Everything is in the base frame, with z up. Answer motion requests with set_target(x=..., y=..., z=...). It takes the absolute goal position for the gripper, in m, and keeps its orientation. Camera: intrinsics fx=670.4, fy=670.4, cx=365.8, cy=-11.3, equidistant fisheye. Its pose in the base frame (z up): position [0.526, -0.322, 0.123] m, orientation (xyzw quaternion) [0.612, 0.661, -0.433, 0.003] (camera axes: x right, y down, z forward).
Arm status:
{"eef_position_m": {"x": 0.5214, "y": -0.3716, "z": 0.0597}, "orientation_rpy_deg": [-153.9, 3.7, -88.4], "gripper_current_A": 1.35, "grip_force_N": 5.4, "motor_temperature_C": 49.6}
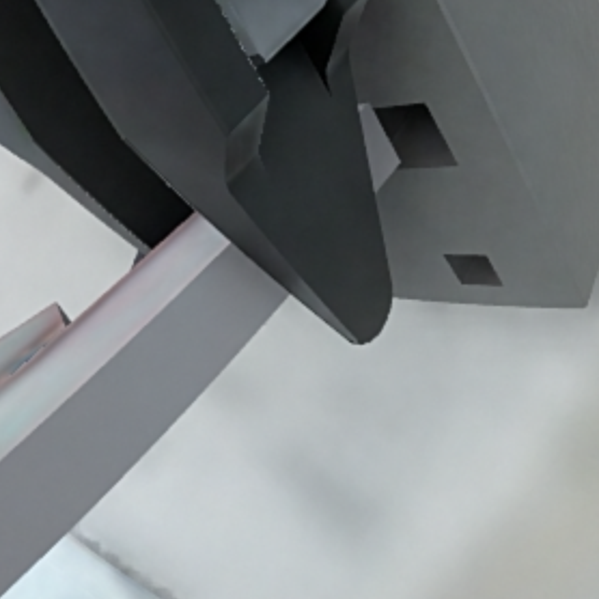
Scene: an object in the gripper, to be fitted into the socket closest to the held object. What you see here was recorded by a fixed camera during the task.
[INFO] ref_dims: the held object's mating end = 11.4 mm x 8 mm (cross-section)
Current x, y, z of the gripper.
{"x": 0.5214, "y": -0.3716, "z": 0.0597}

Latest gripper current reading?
1.35 A

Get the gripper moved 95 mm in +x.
set_target(x=0.6164, y=-0.3716, z=0.0597)
